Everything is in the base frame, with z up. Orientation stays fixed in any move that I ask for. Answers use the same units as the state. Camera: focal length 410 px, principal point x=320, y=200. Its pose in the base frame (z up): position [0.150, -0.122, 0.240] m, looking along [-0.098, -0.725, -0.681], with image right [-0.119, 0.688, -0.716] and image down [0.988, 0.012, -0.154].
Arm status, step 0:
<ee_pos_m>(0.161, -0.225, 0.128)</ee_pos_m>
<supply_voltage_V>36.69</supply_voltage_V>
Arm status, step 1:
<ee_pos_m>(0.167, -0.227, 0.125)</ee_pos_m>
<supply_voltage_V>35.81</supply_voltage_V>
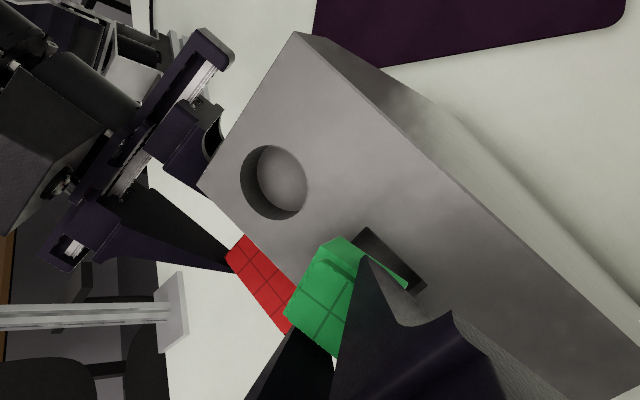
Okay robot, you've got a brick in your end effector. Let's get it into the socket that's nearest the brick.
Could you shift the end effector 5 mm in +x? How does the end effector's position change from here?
(0.005, 0.000, 0.000)
